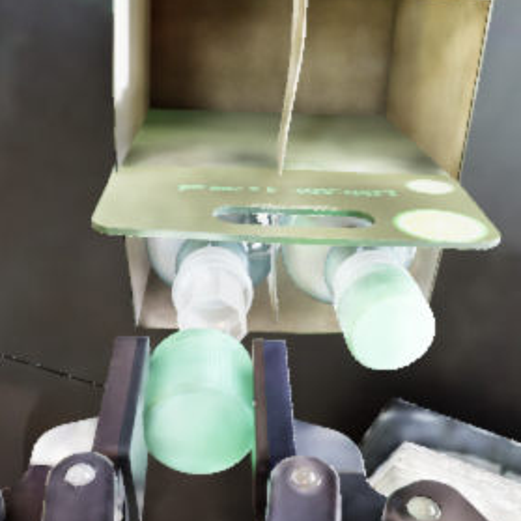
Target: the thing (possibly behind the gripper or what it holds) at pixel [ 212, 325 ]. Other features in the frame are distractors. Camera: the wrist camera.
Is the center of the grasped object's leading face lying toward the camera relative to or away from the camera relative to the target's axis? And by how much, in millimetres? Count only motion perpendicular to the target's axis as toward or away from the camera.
Toward, 6.5 mm

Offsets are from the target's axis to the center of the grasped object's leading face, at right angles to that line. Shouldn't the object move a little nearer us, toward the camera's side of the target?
No

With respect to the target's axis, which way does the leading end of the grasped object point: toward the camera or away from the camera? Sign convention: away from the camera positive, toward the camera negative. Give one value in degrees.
-2

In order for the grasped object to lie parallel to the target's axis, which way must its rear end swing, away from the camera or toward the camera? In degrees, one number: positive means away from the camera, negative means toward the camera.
-2
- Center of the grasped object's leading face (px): [200, 372]
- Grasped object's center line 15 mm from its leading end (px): [199, 411]
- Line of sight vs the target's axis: 28 degrees
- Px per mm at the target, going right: 3.5
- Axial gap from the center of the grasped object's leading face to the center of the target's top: 35.2 mm
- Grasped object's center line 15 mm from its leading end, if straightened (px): [199, 408]
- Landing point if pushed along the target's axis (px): [202, 305]
